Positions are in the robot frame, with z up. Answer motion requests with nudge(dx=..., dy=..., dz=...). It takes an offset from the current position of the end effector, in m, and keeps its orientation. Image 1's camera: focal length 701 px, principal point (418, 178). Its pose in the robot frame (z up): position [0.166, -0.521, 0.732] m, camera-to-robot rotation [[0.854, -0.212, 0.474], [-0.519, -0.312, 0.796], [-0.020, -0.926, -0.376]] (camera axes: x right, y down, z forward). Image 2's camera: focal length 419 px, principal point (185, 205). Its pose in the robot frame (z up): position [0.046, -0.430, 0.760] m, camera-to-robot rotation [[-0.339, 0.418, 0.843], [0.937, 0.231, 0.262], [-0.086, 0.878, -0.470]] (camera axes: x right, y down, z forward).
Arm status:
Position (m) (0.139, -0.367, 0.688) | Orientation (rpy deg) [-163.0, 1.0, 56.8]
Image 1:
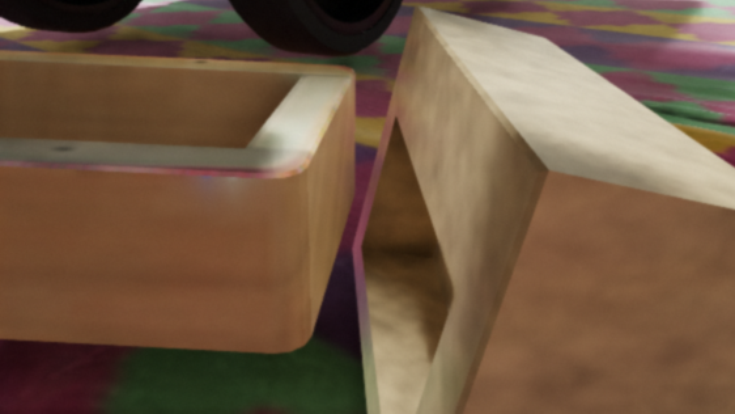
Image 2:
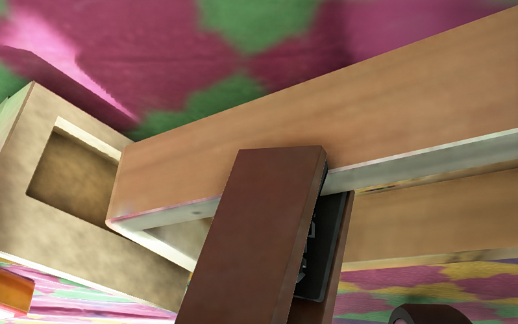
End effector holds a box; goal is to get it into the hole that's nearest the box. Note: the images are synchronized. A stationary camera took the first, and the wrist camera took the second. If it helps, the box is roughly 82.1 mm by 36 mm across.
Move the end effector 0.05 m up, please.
nudge(dx=0.000, dy=0.000, dz=0.050)
